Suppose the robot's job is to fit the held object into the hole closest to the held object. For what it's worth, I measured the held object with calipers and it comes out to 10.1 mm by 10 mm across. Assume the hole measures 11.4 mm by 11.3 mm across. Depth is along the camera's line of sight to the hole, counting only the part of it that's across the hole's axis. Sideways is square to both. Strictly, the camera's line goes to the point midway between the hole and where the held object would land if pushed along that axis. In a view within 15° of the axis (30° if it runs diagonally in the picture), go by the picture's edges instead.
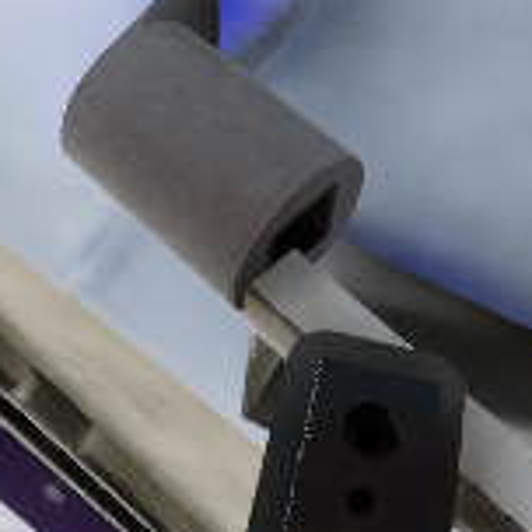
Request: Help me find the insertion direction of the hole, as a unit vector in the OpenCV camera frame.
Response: [-0.73, -0.57, 0.37]

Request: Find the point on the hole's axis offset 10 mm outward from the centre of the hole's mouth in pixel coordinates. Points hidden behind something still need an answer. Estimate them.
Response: [354, 280]

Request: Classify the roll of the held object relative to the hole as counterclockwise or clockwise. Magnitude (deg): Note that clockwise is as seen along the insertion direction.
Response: 0°

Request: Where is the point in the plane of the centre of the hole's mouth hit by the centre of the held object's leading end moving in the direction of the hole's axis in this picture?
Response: [267, 283]

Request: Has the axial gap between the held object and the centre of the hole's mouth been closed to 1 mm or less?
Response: Yes

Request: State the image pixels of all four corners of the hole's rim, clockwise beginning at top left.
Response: [274, 238], [331, 189], [324, 234], [271, 281]

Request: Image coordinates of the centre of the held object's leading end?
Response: [270, 285]

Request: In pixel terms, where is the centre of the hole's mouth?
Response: [301, 236]

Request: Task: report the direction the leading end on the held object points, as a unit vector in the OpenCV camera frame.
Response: [-0.72, -0.58, 0.38]

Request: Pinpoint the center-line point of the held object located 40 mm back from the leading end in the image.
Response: [496, 485]
